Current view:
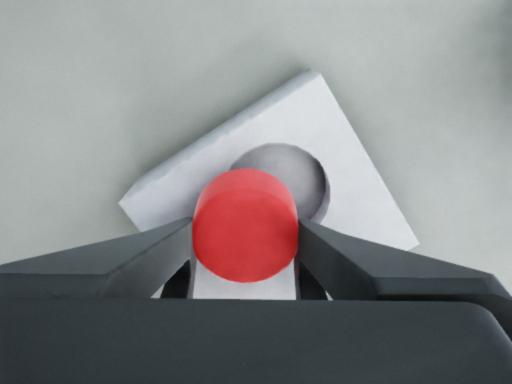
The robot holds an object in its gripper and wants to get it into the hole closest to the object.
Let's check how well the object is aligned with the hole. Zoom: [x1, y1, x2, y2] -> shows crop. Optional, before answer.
[80, 50, 380, 350]
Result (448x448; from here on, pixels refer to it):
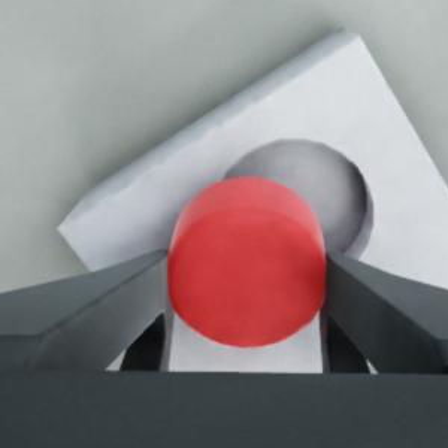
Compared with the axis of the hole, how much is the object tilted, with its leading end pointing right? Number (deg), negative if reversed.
1
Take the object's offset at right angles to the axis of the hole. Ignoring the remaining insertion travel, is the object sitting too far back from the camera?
Yes.
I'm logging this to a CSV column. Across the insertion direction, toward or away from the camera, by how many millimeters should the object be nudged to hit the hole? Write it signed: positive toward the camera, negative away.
4.0
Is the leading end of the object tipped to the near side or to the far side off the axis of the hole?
near side
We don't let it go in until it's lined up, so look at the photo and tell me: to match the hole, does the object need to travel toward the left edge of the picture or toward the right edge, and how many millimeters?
Toward the right edge, 9.5 mm
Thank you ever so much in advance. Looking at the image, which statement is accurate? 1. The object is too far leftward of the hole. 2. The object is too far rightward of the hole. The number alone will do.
1
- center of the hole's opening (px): (292, 218)
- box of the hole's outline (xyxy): [211, 138, 373, 292]
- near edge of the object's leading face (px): (242, 176)
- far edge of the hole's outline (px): (296, 292)
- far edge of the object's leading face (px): (252, 310)
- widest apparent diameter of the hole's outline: 163 px
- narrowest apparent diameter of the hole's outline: 154 px
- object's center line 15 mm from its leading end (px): (246, 283)
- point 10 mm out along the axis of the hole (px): (295, 234)
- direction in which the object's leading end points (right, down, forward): [0.00, -0.40, 0.91]
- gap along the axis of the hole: 4.5 mm
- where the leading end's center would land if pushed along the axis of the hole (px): (248, 239)
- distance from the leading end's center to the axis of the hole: 10.3 mm
